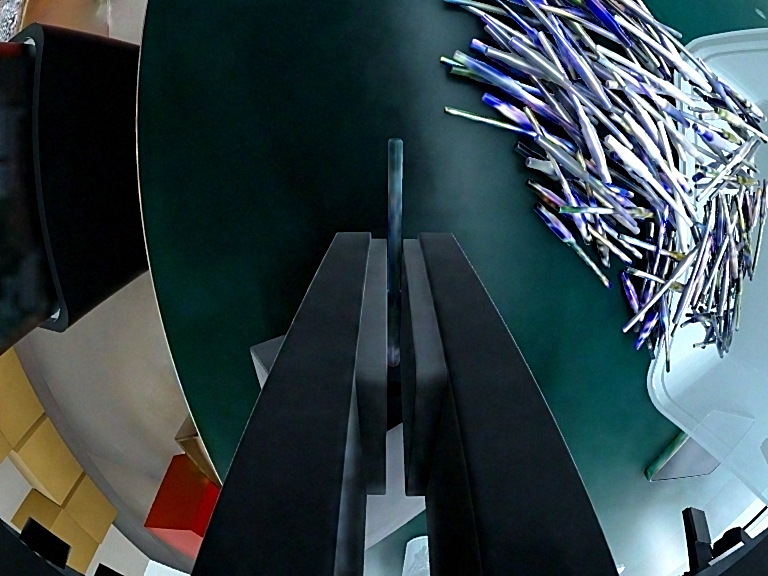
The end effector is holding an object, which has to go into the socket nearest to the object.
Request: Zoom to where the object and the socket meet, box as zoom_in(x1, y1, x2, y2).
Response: zoom_in(320, 240, 500, 420)
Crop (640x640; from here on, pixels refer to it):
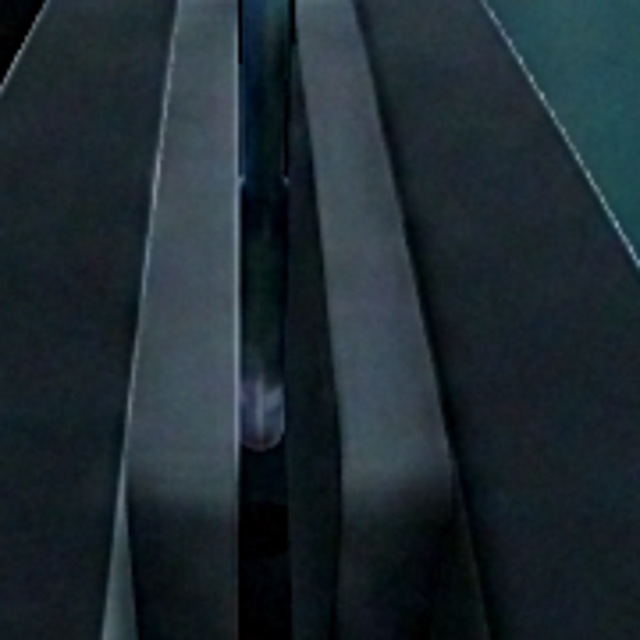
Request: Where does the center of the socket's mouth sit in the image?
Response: (261, 528)
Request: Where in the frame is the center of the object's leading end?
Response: (259, 436)
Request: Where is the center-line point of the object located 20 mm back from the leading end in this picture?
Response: (263, 207)
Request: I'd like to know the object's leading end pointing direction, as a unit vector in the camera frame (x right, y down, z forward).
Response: [0.01, 0.79, 0.61]
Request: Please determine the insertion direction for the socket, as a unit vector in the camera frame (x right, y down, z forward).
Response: [0.03, 0.91, 0.41]
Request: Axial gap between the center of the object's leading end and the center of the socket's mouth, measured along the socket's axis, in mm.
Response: 2.0 mm
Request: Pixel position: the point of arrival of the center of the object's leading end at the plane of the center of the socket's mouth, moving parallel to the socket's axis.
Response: (260, 459)
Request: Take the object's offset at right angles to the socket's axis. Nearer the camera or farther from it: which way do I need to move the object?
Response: Nearer the camera.
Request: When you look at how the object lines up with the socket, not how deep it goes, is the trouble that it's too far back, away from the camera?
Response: Yes
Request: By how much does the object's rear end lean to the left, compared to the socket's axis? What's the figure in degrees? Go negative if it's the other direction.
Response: -1
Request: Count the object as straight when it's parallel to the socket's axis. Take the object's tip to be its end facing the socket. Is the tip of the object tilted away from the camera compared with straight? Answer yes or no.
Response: yes
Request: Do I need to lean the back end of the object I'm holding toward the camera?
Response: No.
